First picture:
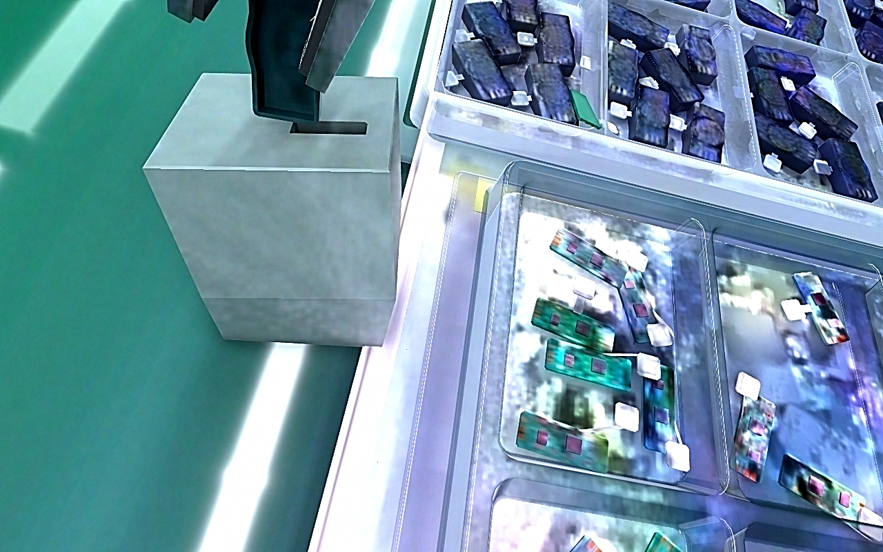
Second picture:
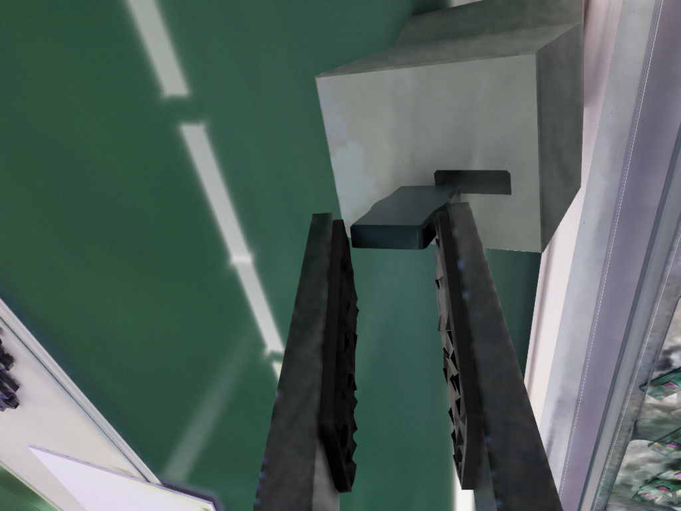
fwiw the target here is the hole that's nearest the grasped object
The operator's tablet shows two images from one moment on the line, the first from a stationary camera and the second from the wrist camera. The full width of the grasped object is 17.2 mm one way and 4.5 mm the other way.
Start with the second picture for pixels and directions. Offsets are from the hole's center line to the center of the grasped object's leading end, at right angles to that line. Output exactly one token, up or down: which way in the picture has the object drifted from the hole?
down
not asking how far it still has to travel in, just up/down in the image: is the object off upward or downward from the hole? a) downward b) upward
a
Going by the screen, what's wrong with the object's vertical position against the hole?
It's low
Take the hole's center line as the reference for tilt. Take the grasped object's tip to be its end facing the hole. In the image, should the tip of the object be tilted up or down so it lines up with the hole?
up
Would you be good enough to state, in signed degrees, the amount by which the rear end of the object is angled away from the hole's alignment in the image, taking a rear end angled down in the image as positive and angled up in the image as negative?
-8°
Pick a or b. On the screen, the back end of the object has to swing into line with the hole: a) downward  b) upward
a
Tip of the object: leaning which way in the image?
Left
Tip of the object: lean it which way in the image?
Right
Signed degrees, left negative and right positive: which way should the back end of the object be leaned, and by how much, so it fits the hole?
-8°
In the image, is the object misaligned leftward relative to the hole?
Yes
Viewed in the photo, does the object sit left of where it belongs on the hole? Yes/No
Yes
